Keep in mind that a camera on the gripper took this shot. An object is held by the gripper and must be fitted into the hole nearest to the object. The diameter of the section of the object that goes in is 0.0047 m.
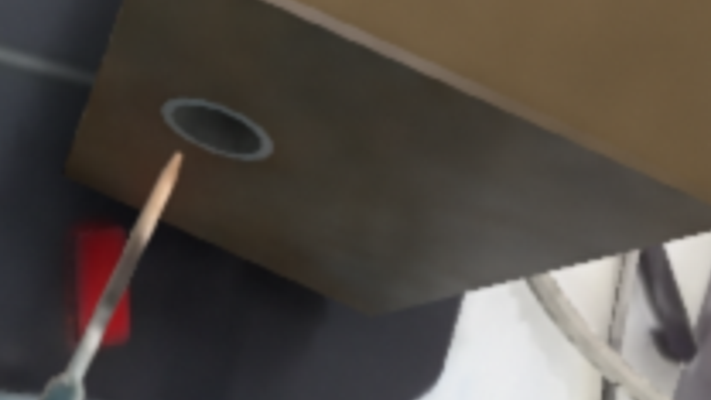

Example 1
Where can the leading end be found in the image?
(179, 152)
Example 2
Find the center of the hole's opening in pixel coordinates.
(216, 130)
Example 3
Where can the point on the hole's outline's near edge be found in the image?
(225, 112)
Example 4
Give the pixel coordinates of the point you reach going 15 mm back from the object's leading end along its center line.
(111, 297)
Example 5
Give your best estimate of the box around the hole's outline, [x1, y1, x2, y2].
[172, 104, 261, 153]
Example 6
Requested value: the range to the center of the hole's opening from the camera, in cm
10.1 cm
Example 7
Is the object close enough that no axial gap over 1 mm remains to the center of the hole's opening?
no
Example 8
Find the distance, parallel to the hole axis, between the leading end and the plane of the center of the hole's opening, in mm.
4.8 mm
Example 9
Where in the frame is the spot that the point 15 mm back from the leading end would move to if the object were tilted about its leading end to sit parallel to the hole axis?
(112, 296)
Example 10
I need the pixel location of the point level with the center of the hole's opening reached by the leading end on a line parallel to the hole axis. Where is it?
(201, 106)
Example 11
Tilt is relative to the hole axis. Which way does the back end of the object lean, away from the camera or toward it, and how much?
Away from the camera, 4.3 degrees.
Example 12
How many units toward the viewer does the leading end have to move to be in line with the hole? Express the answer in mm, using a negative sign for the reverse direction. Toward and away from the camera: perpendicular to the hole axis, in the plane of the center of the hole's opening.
-4.0
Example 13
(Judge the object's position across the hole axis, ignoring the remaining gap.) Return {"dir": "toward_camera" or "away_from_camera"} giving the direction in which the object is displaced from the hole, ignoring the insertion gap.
{"dir": "toward_camera"}
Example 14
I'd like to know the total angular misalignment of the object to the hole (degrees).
4.3
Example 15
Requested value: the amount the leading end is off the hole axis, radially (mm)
4.6
